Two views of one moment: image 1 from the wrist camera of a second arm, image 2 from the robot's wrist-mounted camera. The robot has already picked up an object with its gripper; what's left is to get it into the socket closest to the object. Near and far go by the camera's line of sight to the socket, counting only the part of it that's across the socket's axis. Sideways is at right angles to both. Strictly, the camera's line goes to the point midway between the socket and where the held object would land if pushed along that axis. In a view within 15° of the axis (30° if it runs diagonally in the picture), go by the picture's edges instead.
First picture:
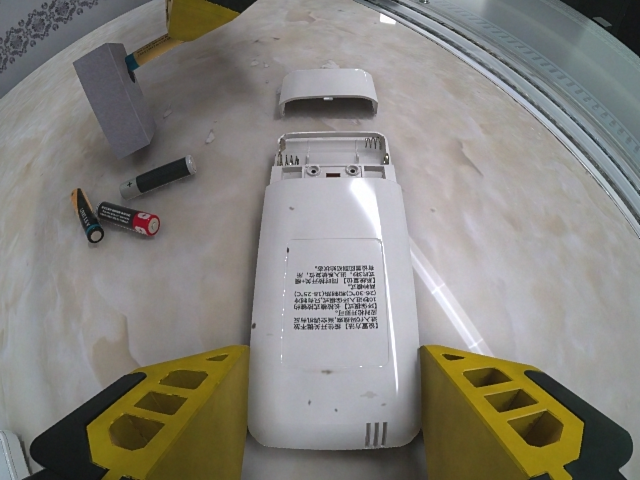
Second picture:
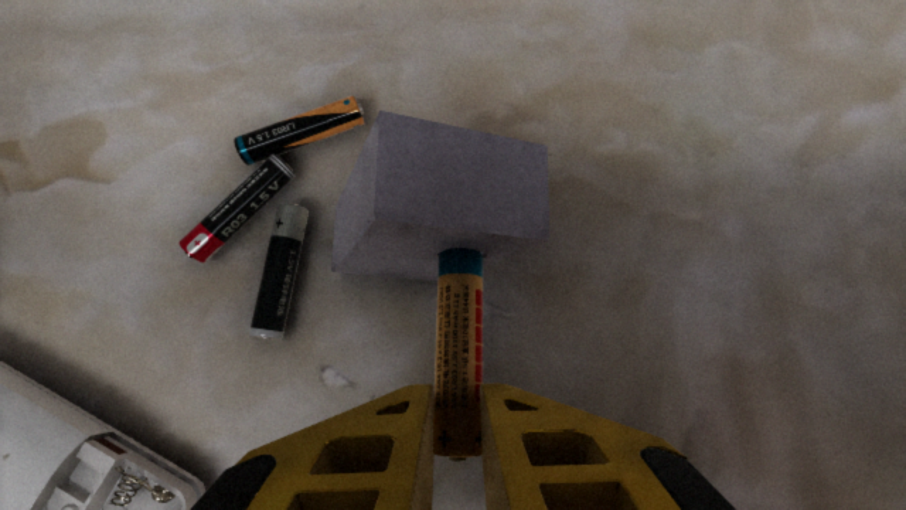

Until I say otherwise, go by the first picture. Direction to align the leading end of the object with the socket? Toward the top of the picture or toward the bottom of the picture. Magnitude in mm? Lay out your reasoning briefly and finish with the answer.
Leading end at (127, 64), socket at (131, 74)
Gap along the axis ≈ 0.8 mm
Pushed straight in, it lands at (126, 65)
Its miss has a component of 9.9 px toward the top of the picture
Scale that way ≈ 1.59 px/mm
Offset = 9.9 / 1.59 = 6.2 mm
=> Down, 6.2 mm
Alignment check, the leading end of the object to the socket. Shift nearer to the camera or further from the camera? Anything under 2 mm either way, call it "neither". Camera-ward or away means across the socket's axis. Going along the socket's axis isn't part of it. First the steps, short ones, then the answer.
The first picture: leading end at (127, 64), socket at (131, 74)
The second picture: leading end at (460, 252), socket at (462, 255)
Let g be the gap along the axis, d the offset away from the first picture's camera, and s the offset downward in the first picture
s ≈ -6.2 mm
In the first picture it looks 0.3 mm out along the axis: 0.98 g + 0.21 d = 0.3
In the second picture it looks -0.3 mm across the axis (right is positive): 0.94 d - 0.35 s = -0.3
Solving: g = 0.9 mm, d = -2.6 mm
=> Further
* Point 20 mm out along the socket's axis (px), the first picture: (161, 59)
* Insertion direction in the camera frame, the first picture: [-0.91, 0.39, -0.15]
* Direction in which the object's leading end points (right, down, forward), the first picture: [-0.90, 0.43, -0.07]
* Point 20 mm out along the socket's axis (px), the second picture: (461, 339)
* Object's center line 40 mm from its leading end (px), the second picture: (457, 441)
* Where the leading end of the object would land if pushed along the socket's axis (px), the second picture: (460, 248)
